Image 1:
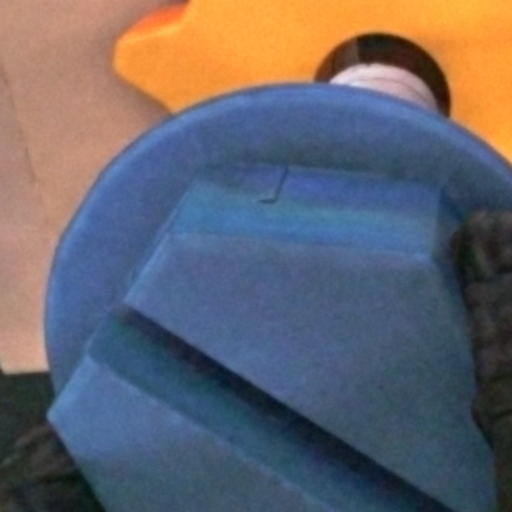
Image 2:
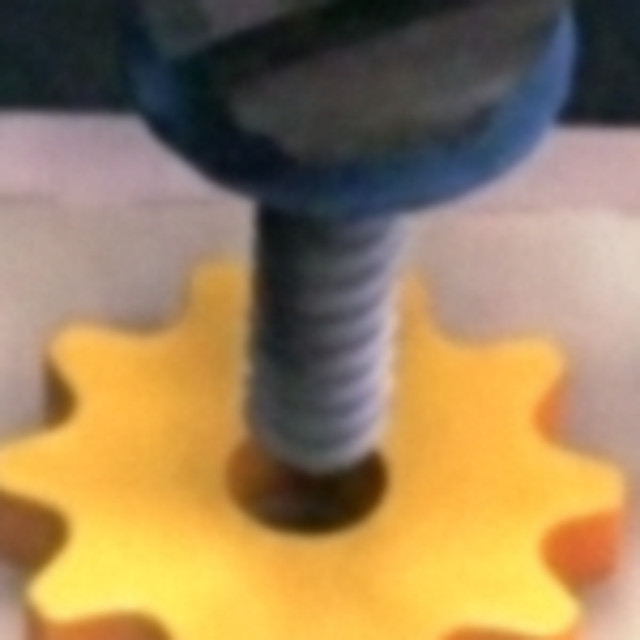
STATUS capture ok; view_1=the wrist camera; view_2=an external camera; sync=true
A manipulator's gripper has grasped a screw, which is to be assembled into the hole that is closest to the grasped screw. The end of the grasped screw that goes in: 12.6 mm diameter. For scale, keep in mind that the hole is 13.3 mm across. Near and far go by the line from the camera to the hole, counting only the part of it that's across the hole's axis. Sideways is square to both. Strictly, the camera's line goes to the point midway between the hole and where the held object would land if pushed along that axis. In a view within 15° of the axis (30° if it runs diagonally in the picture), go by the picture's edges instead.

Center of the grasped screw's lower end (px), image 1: (370, 122)
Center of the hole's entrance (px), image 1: (380, 102)
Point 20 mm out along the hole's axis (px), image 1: (334, 178)
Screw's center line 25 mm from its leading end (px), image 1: (342, 222)
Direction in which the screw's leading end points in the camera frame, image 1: [0.14, -0.40, 0.91]
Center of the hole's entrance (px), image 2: (306, 475)
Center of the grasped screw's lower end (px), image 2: (310, 424)
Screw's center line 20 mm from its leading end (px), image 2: (322, 268)
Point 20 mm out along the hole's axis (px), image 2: (315, 301)
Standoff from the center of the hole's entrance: 6 mm
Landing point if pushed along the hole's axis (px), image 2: (307, 478)
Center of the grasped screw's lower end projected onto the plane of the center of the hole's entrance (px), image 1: (383, 100)
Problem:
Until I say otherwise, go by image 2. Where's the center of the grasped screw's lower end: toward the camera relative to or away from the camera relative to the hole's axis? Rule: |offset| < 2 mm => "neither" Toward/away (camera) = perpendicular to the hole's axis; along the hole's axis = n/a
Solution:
neither
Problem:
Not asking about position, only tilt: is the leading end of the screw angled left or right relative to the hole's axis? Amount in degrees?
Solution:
1 degree left
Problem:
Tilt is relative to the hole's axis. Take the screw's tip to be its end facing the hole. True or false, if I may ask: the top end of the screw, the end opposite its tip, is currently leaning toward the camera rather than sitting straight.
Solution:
True
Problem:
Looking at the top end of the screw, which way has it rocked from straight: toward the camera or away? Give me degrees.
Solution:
Toward the camera, 7°
